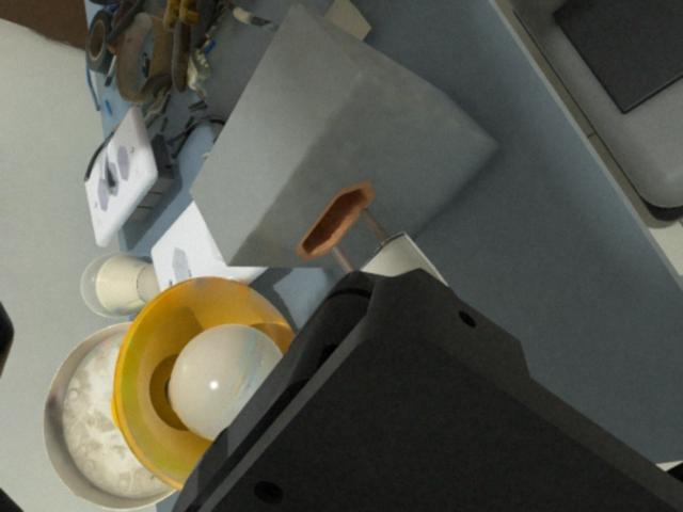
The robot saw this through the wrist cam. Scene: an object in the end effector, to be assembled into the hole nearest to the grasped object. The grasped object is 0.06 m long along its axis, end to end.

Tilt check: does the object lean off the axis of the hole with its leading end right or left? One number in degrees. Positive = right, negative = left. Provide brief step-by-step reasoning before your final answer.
Leading end at [347, 228]
20 mm back along its center line: [376, 266]
If it were straight, that would be at [374, 266]
The difference has a component of 2.3 px right
At about 2.69 px/mm, that's 2.3 / 2.69 = 0.9 mm
Its rear end leans asin(0.9 / 20) = 3° that way, so its leading end points left
Answer: -3
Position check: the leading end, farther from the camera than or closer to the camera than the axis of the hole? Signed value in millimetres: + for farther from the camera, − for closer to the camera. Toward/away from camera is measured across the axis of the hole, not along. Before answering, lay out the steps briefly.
Leading end at [347, 228], hole at [334, 223]
Gap along the axis ≈ 8.6 mm
Pushed straight in, it lands at [336, 213]
Its miss has a component of 7.1 px closer to the camera
Scale that way ≈ 1.3 px/mm
Offset = 7.1 / 1.3 = 5.5 mm
Answer: -5.5
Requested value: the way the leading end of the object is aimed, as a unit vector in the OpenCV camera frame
[-0.54, -0.72, 0.44]
